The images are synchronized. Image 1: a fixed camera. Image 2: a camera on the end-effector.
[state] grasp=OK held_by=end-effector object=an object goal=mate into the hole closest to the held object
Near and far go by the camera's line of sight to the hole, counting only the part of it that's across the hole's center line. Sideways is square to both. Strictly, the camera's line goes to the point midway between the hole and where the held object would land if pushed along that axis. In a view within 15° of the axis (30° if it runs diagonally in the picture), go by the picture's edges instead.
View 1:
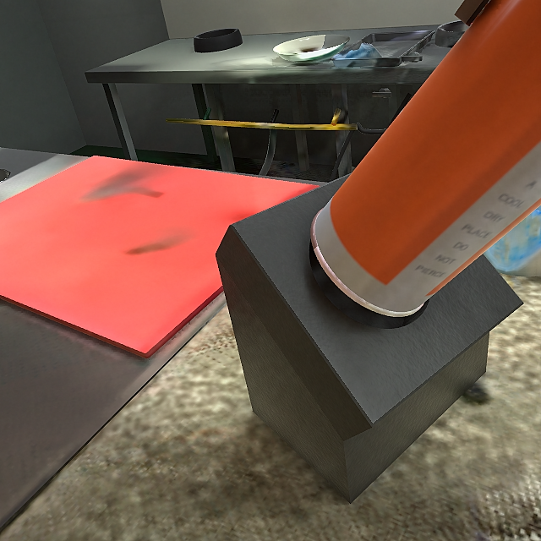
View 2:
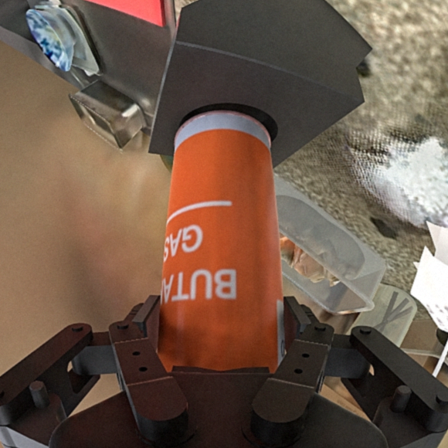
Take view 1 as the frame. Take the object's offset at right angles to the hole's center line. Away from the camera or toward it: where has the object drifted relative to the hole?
Toward it

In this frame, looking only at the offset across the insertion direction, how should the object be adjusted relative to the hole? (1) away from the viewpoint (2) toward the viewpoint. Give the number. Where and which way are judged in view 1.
1

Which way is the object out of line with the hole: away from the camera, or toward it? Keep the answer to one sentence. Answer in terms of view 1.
It is out of line toward the camera.

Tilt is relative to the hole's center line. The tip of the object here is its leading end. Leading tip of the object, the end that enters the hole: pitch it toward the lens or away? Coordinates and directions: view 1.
Away

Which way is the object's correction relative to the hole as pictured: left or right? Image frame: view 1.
Right

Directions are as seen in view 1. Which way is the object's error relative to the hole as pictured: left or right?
Left

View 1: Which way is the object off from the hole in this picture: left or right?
left
